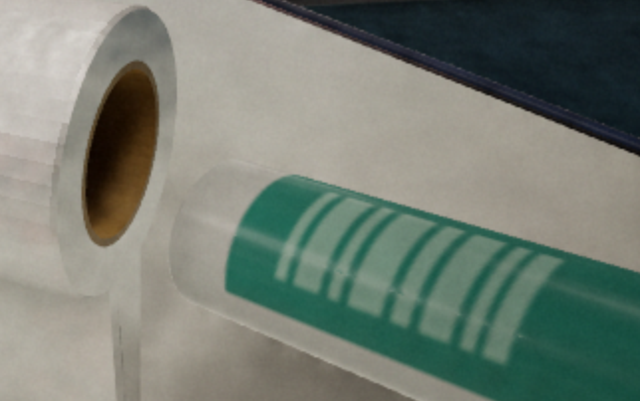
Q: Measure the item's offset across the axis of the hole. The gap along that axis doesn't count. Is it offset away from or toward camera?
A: Away
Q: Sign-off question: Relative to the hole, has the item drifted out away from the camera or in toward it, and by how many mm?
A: Out away from the camera, 4 mm
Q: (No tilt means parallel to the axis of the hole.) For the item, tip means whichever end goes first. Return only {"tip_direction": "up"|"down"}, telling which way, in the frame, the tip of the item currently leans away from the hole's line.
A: {"tip_direction": "up"}
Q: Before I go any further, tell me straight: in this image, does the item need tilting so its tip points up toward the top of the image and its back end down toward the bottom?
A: No
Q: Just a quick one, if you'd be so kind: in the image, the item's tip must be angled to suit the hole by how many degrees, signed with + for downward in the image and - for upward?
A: +5°
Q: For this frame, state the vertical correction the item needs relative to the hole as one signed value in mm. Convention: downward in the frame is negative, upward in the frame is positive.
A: +6 mm
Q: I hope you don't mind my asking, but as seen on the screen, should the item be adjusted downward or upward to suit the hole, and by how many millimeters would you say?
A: Upward, 6 mm
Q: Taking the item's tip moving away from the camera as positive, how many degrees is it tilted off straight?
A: 19°
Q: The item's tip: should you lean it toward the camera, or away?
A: toward
